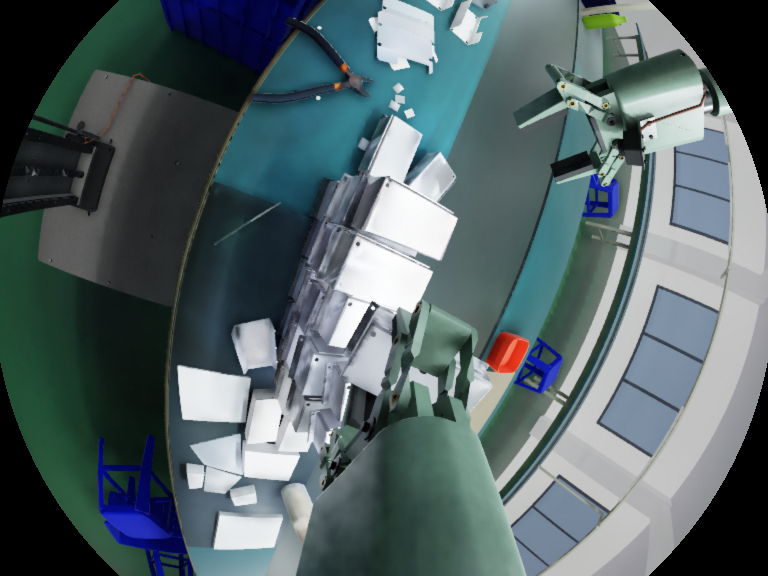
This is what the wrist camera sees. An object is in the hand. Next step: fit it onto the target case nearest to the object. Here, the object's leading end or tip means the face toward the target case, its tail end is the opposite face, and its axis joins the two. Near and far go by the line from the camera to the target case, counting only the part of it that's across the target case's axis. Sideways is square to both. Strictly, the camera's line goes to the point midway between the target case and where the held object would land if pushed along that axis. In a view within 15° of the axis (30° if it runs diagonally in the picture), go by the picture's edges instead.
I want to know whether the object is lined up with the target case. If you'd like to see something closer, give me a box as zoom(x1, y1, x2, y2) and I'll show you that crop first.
zoom(270, 210, 520, 460)
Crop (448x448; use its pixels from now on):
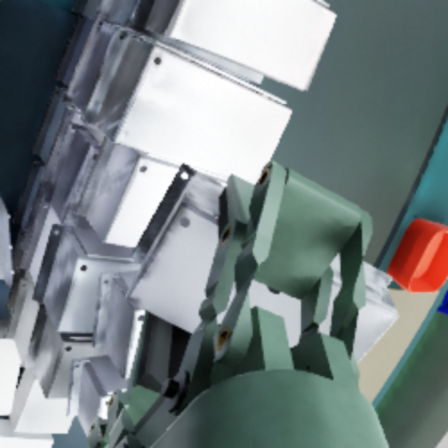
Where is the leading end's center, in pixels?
(262, 270)
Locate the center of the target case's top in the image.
(196, 219)
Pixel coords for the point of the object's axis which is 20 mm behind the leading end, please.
(262, 294)
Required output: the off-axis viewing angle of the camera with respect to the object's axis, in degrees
30°
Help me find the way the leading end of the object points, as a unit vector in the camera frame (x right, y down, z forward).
[0.12, -0.25, 0.96]
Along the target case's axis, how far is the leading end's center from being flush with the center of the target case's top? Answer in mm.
68.4 mm
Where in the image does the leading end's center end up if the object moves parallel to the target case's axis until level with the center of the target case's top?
(189, 206)
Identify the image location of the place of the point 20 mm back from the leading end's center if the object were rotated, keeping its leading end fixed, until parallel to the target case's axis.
(290, 294)
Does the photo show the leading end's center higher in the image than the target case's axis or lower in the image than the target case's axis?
higher
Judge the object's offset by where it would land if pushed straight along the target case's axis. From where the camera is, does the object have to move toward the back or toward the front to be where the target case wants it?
back
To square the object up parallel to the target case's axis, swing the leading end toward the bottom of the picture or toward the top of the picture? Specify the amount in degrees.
down, 22°
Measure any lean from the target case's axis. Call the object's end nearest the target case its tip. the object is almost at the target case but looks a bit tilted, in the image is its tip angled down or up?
its tip is angled up.
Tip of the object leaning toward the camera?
No
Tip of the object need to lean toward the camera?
Yes
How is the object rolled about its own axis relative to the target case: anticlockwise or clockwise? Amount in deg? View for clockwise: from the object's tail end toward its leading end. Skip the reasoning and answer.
clockwise, 2°
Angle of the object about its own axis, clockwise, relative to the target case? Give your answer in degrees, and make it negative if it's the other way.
2
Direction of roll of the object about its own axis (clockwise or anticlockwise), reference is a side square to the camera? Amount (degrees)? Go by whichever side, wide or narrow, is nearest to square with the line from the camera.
clockwise, 31°
